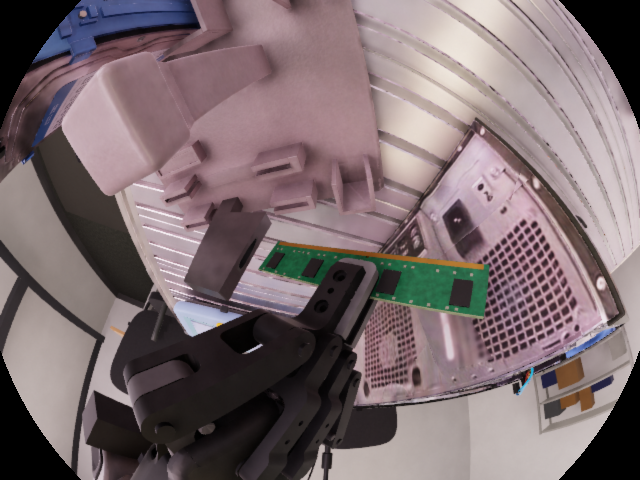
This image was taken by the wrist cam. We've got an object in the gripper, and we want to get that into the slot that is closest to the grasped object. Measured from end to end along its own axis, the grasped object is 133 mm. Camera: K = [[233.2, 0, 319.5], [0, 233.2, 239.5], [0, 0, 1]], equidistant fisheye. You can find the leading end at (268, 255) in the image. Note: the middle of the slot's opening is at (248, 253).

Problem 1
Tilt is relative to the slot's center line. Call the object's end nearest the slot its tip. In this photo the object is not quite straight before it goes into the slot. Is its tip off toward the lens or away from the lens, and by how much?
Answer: Away from the lens, 15°
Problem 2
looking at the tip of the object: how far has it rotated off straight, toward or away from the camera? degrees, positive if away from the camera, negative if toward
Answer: +15°
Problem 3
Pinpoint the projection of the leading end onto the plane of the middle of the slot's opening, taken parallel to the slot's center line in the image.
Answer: (246, 252)
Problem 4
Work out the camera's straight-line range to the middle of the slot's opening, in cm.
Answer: 17.8 cm
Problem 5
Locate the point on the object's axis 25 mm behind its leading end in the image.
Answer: (294, 260)
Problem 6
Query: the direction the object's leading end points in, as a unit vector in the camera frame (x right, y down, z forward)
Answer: [-0.79, -0.08, 0.61]
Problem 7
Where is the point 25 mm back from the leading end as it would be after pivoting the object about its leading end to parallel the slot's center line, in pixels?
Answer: (300, 259)
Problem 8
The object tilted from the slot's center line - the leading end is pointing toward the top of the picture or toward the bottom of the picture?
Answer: up
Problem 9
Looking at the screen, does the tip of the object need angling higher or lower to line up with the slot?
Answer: Lower
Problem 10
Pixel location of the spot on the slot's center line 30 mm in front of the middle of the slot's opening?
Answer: (281, 257)
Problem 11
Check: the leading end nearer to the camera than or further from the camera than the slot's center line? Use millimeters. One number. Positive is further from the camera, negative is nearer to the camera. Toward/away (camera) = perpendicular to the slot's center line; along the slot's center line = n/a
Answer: -2
